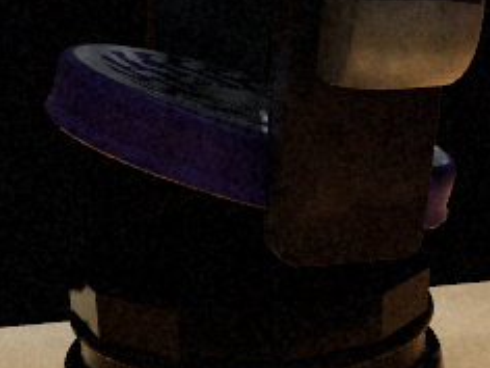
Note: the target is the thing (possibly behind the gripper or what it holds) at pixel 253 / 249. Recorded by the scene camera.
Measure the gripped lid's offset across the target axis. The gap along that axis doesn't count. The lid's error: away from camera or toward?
Away from the camera.

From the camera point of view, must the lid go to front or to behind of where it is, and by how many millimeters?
To front, 2.5 mm

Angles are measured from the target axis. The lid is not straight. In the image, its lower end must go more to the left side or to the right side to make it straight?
right

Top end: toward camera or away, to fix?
toward

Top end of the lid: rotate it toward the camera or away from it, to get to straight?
Toward
